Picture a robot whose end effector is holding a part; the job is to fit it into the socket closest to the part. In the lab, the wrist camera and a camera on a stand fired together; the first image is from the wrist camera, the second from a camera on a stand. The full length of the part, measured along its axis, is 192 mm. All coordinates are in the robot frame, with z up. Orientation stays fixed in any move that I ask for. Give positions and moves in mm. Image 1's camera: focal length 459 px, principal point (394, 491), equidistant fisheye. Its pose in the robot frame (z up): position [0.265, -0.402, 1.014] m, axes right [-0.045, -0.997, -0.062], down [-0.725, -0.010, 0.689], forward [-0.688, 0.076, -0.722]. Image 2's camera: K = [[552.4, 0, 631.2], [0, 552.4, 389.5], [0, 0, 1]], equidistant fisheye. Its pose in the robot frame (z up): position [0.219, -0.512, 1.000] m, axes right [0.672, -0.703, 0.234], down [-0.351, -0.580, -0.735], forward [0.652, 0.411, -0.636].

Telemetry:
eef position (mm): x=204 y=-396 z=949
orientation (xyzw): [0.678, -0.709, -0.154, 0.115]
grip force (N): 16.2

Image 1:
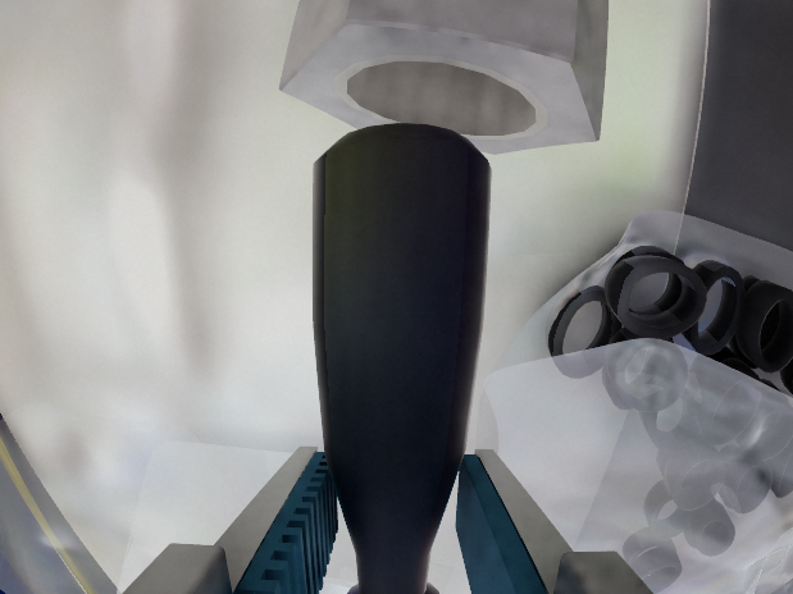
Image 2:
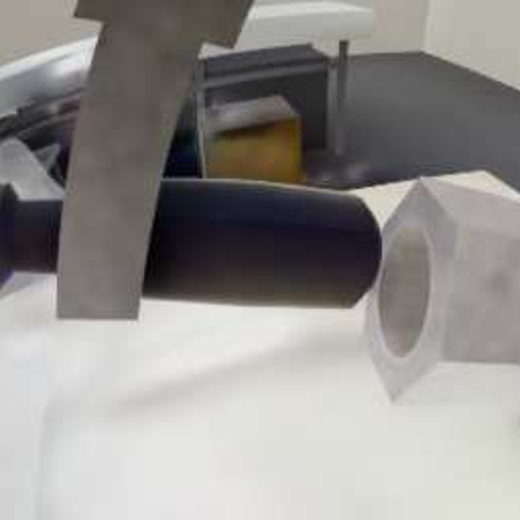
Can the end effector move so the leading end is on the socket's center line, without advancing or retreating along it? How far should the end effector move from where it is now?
x=-3 y=-5 z=-6
